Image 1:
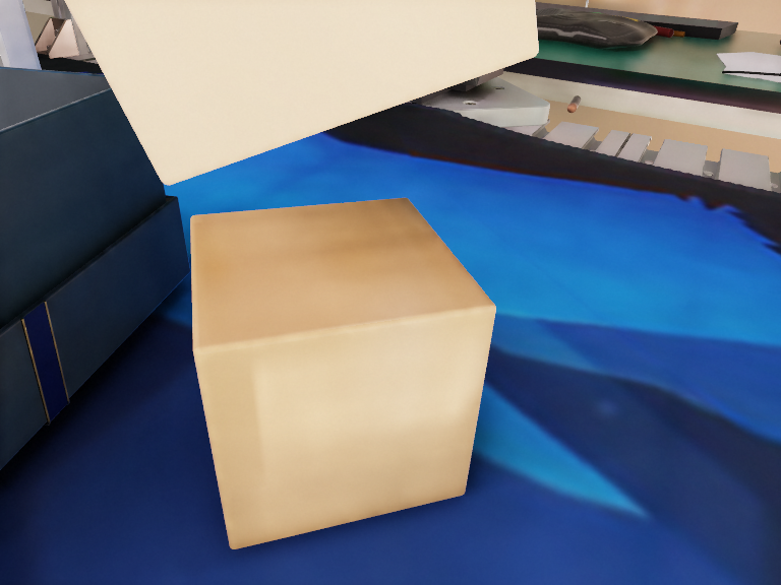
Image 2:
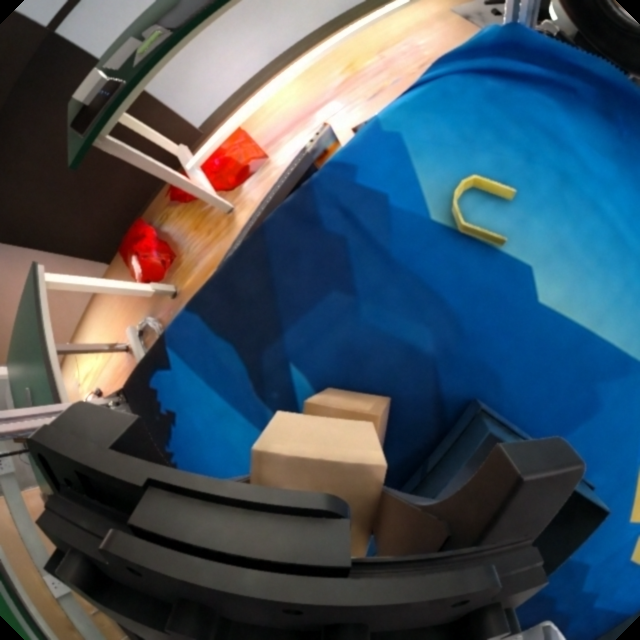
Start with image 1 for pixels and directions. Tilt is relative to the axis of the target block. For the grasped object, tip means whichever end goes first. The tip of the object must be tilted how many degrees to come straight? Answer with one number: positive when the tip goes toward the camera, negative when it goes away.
+3°
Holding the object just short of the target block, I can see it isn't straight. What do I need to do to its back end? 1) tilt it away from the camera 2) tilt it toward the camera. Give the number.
1
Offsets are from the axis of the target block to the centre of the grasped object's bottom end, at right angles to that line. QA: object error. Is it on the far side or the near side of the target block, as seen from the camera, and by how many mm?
Near side, 3.6 mm
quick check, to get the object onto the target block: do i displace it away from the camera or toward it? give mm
away from the camera, 3.6 mm
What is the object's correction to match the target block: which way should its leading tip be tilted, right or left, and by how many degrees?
Left, 16 degrees
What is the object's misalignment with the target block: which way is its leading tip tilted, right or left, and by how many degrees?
Right, 16 degrees
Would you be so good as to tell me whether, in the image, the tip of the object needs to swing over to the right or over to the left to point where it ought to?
It needs to swing 16° over to the left.
